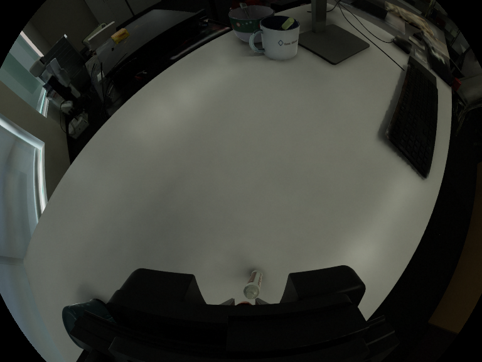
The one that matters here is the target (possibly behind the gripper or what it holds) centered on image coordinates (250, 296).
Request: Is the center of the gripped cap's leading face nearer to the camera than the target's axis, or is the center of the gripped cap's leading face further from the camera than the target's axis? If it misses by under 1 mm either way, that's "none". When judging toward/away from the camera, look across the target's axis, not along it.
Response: Further
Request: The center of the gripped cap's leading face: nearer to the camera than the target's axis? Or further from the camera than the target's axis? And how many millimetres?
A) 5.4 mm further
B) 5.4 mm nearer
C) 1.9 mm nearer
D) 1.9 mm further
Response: A
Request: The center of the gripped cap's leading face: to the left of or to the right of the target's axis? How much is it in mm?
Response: Left, 1.7 mm
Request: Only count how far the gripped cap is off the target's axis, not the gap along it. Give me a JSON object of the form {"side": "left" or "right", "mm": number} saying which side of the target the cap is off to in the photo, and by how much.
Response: {"side": "left", "mm": 1.7}
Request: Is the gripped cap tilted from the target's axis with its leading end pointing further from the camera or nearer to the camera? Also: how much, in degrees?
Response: Unclear from this view: probably between 26.0 degrees nearer and 25.0 degrees further. I'd look again from closer, or from another side.
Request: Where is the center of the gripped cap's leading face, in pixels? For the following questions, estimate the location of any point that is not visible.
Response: (245, 308)
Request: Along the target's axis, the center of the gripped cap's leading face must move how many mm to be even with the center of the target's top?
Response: Can't tell exactly at this size: about 20 to 41 mm. A closer look would settle it.
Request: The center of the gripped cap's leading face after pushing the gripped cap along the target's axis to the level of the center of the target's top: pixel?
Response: (247, 300)
